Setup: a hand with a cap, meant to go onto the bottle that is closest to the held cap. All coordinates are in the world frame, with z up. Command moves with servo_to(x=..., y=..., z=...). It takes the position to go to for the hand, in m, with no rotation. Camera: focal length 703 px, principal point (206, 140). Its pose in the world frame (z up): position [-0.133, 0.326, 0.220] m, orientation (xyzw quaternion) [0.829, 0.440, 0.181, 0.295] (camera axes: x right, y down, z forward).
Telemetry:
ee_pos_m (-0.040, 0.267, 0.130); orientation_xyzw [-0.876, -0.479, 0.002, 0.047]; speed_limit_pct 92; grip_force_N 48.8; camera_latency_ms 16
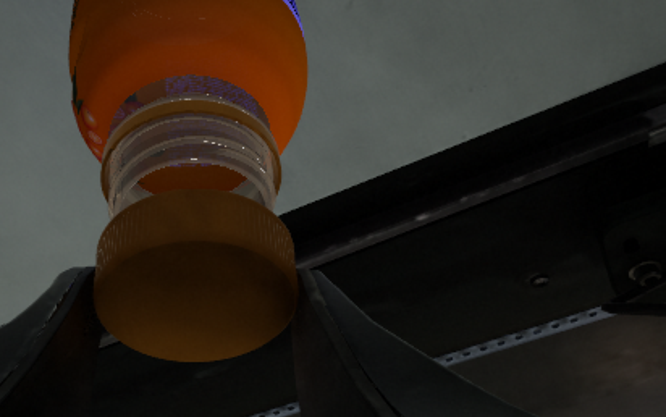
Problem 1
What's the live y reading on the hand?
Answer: 0.267 m
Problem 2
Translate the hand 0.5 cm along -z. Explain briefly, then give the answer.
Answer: Now at (-0.040, 0.267, 0.130)
Move by (0.000, 0.000, -0.005)
x: -0.040 + 0.000 = -0.040
y: 0.267 + 0.000 = 0.267
z: 0.130 - 0.005 = 0.125
Answer: servo_to(x=-0.040, y=0.267, z=0.125)
